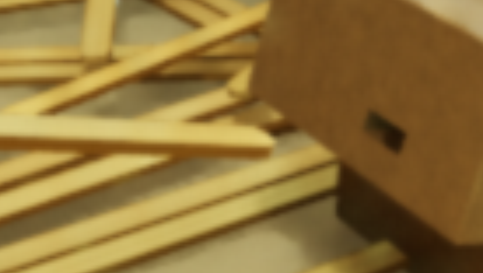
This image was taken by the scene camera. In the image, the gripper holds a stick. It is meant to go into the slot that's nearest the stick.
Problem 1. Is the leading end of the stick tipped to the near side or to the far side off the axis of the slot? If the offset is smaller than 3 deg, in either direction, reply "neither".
near side

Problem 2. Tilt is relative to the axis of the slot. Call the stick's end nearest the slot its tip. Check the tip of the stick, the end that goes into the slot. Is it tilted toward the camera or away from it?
Toward the camera

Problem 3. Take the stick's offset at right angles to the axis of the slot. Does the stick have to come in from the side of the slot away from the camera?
No

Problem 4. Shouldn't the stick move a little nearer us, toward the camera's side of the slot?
No

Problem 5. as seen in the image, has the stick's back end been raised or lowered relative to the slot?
it's been raised.

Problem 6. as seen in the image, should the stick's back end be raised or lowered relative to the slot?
it should be lowered.

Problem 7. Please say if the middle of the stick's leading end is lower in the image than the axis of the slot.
yes

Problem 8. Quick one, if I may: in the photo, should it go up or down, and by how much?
Up, 1.1 mm

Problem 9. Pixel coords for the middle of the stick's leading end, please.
(269, 142)

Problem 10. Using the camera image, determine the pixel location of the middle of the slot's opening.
(384, 131)

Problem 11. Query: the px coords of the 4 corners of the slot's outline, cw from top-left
(369, 108), (406, 133), (399, 156), (362, 130)

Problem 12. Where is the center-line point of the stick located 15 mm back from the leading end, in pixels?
(122, 136)

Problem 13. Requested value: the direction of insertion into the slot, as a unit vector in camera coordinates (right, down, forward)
[0.81, 0.00, 0.59]

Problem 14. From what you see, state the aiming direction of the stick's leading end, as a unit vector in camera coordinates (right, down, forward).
[0.87, 0.04, 0.49]

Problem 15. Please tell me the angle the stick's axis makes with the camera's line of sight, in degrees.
59.3

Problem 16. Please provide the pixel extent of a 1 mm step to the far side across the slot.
6.6

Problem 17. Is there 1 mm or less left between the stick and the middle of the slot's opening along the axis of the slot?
no

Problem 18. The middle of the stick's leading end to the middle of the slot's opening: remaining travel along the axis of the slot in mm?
16.4 mm

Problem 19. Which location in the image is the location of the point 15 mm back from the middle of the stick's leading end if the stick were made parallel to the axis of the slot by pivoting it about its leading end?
(130, 142)

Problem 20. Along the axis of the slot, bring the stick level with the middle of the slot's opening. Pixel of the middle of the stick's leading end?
(398, 143)

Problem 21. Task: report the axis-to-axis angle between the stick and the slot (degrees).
6.5
